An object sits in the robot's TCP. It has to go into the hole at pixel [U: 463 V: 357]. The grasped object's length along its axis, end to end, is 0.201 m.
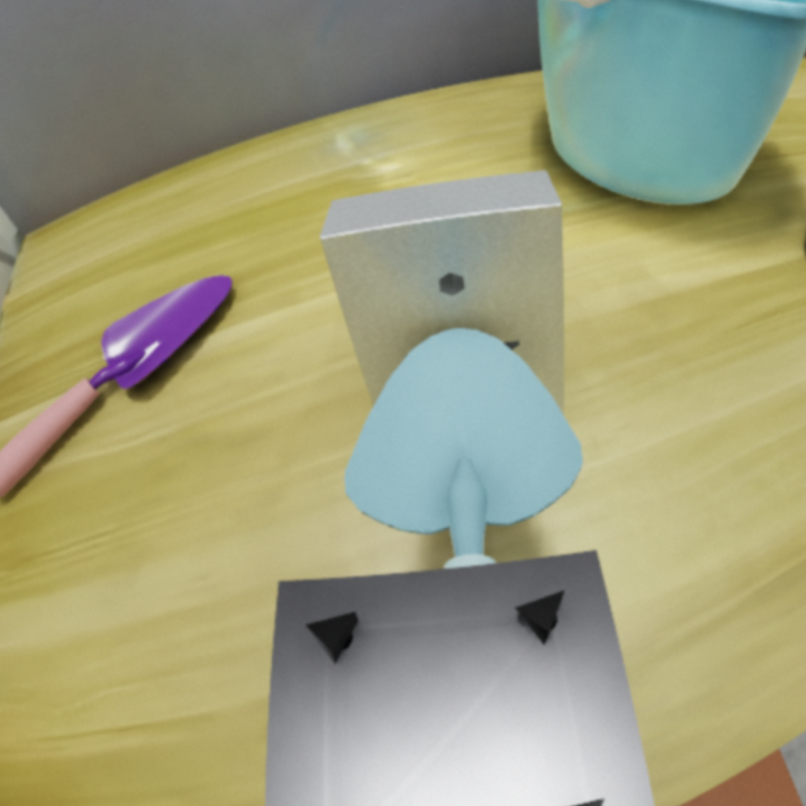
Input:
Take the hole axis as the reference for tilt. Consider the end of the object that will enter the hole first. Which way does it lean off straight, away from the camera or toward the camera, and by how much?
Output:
Toward the camera, 2°

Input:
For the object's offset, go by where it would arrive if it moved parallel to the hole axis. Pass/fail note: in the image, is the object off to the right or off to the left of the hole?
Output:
Off to the left

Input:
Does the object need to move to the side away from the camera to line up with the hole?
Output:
Yes

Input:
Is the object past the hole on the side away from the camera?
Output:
No
